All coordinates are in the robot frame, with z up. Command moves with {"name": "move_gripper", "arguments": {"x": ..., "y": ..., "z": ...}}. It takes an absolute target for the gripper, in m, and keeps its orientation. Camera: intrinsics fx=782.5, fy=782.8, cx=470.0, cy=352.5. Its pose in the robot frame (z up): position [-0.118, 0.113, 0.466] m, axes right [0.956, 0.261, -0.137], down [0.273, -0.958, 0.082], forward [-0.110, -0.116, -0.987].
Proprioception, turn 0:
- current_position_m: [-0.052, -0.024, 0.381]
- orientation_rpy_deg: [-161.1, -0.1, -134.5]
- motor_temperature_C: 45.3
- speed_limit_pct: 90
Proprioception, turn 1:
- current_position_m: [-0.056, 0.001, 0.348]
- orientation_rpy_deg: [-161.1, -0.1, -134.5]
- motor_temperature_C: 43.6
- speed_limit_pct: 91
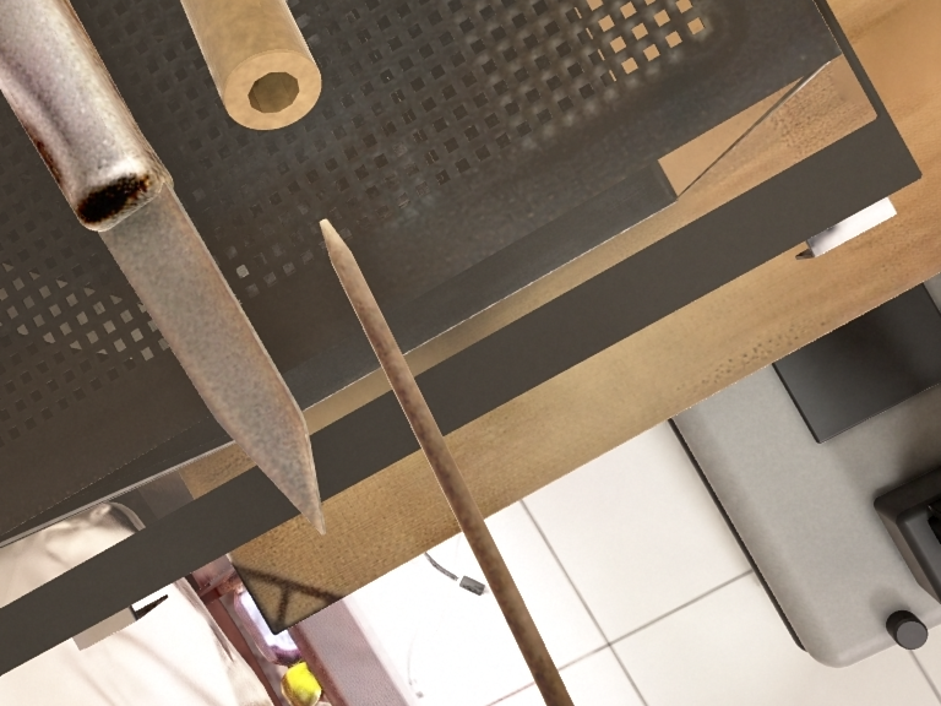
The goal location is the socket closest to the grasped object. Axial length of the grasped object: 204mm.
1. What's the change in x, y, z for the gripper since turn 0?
[-0.004, 0.025, -0.033]

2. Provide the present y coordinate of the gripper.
0.001 m

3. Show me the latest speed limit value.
91%

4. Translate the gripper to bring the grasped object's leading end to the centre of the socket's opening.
{"name": "move_gripper", "arguments": {"x": -0.072, "y": 0.022, "z": 0.345}}
